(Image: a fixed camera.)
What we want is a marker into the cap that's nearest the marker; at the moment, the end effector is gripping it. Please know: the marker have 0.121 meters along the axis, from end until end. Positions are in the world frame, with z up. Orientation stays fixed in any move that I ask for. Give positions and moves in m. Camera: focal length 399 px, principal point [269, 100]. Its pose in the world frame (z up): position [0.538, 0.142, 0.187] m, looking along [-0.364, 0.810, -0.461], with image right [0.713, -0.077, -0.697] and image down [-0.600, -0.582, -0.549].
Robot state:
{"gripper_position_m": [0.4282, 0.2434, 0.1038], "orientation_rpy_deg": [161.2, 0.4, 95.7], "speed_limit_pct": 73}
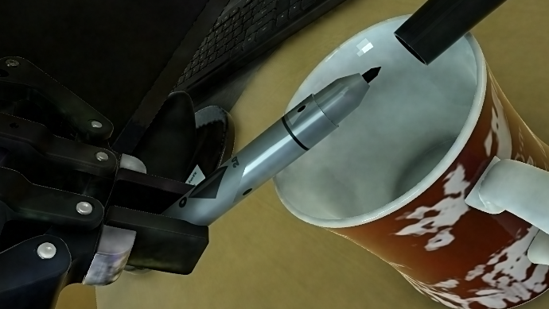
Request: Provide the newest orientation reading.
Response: [161.2, 0.4, 95.7]
